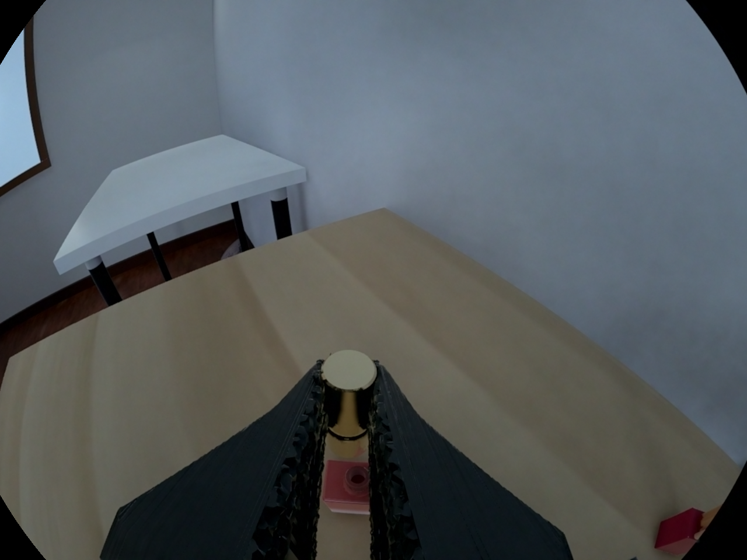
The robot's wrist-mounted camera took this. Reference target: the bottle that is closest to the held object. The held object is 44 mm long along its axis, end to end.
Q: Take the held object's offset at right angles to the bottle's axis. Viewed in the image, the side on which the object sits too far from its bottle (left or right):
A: Left
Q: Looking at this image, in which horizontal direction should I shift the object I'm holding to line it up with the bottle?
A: To the right.
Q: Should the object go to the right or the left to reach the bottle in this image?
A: The right
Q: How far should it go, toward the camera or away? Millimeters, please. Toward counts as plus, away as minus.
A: +10.9 mm
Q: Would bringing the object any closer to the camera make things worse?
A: No
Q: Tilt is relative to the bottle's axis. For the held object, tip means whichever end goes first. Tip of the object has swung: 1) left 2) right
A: 1
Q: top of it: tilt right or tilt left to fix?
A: left
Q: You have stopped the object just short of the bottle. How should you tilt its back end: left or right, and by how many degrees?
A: Left, 4°
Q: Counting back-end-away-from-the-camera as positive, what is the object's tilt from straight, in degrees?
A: 3 degrees
